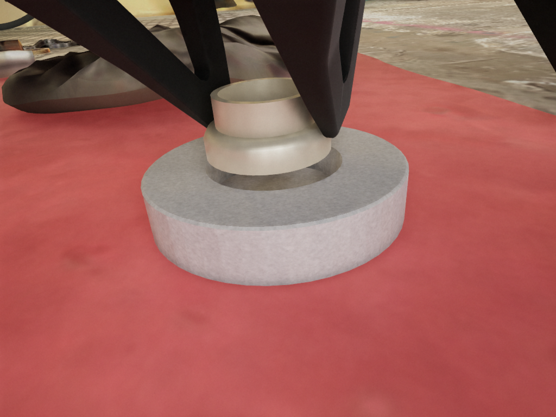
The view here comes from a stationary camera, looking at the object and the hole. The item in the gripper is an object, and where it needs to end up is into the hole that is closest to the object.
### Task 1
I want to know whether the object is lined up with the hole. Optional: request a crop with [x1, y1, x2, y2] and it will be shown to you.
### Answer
[160, 20, 450, 310]
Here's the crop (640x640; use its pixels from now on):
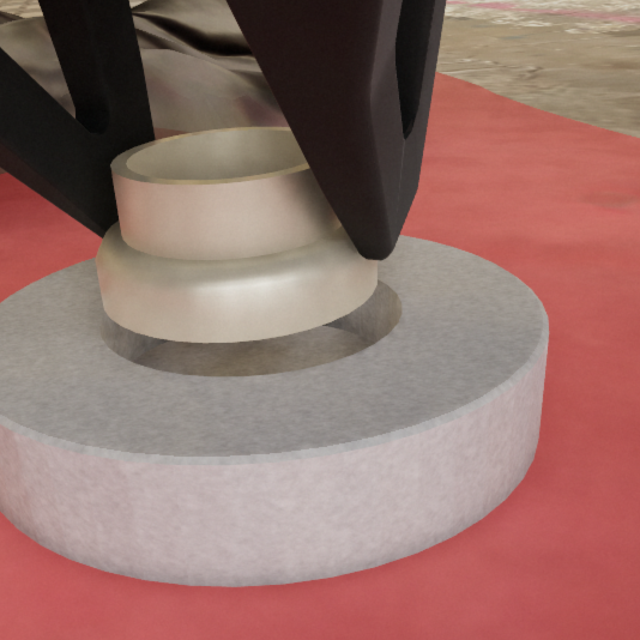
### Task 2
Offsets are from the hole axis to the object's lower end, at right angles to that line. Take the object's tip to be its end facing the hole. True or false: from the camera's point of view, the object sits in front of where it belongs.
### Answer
True
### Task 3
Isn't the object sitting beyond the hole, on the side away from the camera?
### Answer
No
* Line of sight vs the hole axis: 68°
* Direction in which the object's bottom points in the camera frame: [0.08, 0.87, 0.50]
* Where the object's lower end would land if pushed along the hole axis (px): (242, 315)
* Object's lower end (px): (239, 284)
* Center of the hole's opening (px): (250, 310)
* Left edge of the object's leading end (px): (103, 296)
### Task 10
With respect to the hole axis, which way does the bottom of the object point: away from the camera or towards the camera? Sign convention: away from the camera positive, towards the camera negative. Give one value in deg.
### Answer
1
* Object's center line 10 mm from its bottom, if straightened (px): (233, 213)
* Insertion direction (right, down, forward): [0.07, 0.88, 0.48]
